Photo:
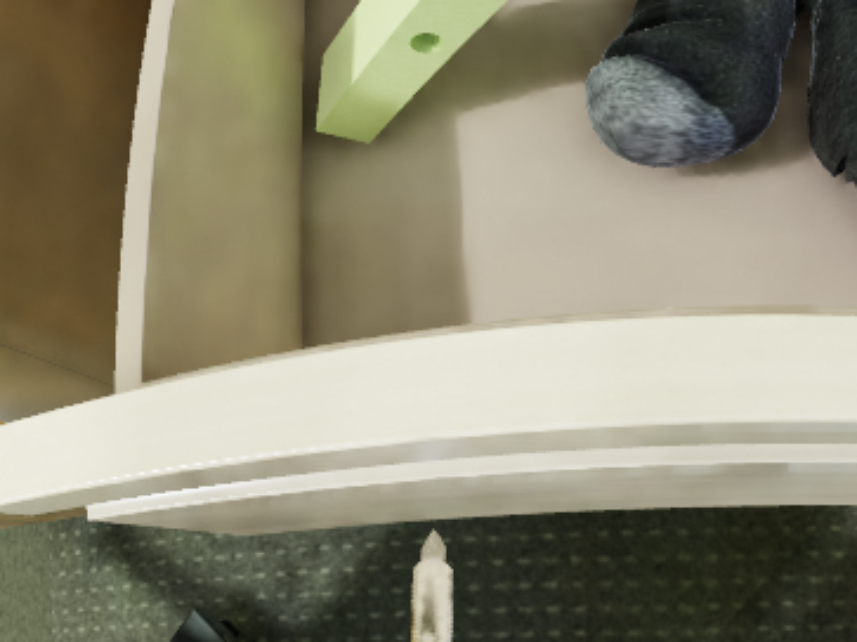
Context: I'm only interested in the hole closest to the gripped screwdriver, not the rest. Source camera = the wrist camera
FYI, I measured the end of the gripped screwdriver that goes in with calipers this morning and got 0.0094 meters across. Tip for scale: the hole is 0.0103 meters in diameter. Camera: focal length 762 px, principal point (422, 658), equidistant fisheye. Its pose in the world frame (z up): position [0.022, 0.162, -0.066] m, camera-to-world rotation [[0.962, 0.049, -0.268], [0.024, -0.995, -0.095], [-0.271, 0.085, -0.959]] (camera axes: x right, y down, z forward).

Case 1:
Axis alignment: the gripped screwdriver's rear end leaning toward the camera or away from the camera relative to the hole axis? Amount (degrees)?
toward, 29.4 degrees

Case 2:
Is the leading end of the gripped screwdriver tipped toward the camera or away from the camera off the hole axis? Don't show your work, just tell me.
away

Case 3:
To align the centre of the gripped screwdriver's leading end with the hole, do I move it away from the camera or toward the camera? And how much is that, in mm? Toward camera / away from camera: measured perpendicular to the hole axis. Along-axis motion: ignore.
0 mm

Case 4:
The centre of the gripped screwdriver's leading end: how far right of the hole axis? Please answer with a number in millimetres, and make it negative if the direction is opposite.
5

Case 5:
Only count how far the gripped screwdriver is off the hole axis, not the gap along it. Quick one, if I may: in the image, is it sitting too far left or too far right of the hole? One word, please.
right

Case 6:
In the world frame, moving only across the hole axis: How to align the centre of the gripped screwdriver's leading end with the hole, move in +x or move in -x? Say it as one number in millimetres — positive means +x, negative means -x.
-5

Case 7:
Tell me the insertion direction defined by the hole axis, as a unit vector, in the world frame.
[0.00, 1.00, 0.00]

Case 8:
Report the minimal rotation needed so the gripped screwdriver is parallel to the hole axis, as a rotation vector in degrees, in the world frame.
[28, 0, -8]

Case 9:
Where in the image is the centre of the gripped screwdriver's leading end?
(433, 531)

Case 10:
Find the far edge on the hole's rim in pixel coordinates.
(426, 53)

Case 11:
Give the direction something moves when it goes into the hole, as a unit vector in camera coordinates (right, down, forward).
[0.02, -1.00, -0.10]

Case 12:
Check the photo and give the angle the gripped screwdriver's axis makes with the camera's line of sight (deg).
56.4 degrees

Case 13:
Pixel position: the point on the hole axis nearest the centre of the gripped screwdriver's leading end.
(413, 530)

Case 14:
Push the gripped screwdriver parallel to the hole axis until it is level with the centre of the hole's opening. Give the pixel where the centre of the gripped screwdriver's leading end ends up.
(444, 42)
